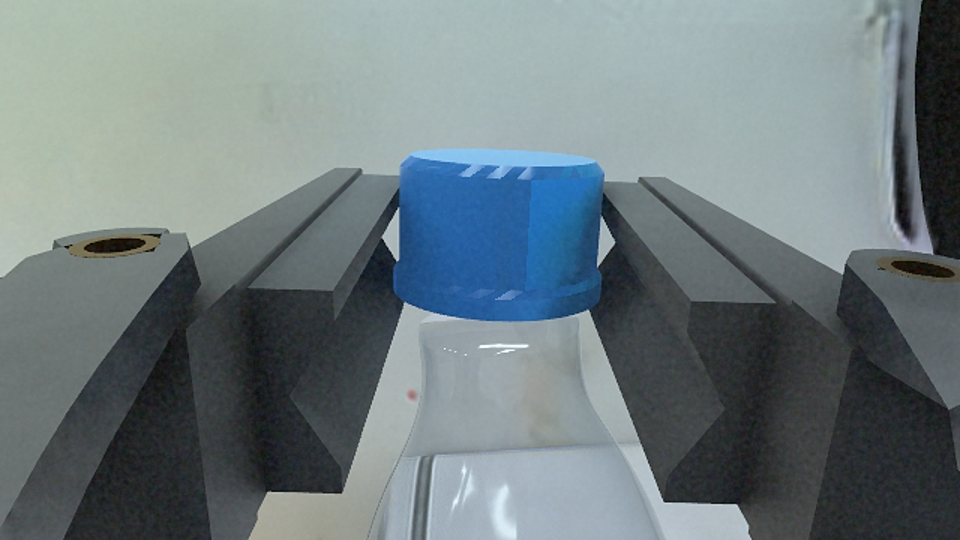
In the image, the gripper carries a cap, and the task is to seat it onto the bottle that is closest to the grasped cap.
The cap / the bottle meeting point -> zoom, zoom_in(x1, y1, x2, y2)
zoom_in(320, 50, 670, 400)
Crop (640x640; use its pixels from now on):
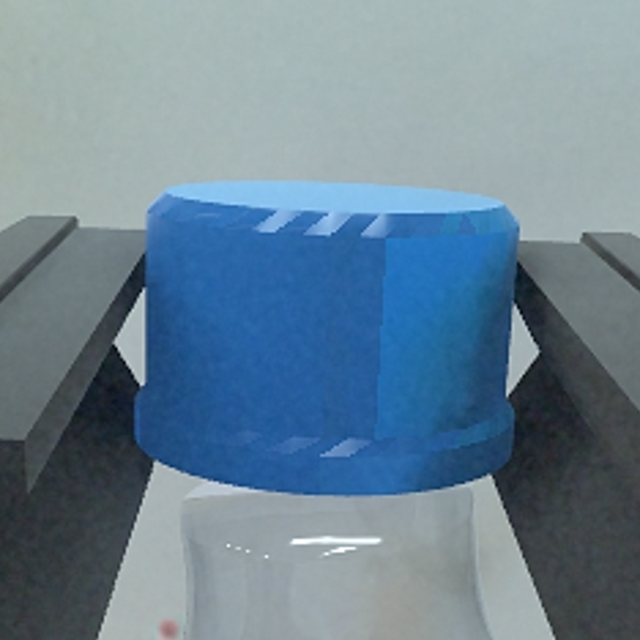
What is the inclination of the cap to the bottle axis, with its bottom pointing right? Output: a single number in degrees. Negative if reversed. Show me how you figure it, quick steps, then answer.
Bottom at [323, 435]
20 mm back along its center line: [332, 205]
If it were straight, that would be at [306, 205]
The difference has a component of 26.5 px right
At about 11.97 px/mm, that's 26.5 / 11.97 = 2.2 mm
Its tail end leans asin(2.2 / 20) = 6° that way, so its bottom points left
Answer: -6
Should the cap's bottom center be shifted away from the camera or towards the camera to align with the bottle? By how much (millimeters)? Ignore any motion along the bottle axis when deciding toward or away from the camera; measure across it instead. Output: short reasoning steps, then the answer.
Bottom at [323, 435], bottle at [325, 496]
Gap along the axis ≈ 5.5 mm
Pushed straight on, it lands at [327, 495]
Its miss has a component of 1.7 px away from the camera
Scale that way ≈ 3.58 px/mm
Offset = 1.7 / 3.58 = 0.5 mm
Answer: 0.5 mm towards
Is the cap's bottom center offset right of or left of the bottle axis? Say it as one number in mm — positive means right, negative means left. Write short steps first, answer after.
Bottom at [323, 435], bottle at [325, 496]
Gap along the axis ≈ 5.5 mm
Pushed straight on, it lands at [327, 495]
Its miss has a component of 1.9 px right
Scale that way ≈ 11.29 px/mm
Offset = 1.9 / 11.29 = 0.2 mm
Answer: 0.2
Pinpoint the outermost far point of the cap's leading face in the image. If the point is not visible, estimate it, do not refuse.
[319, 389]
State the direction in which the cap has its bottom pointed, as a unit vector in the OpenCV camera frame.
[-0.03, 0.97, 0.26]
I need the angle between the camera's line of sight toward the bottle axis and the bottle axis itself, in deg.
72
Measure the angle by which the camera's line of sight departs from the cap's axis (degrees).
74
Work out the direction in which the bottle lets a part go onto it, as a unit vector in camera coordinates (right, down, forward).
[0.08, 0.97, 0.24]
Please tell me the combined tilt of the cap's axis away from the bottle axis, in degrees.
6
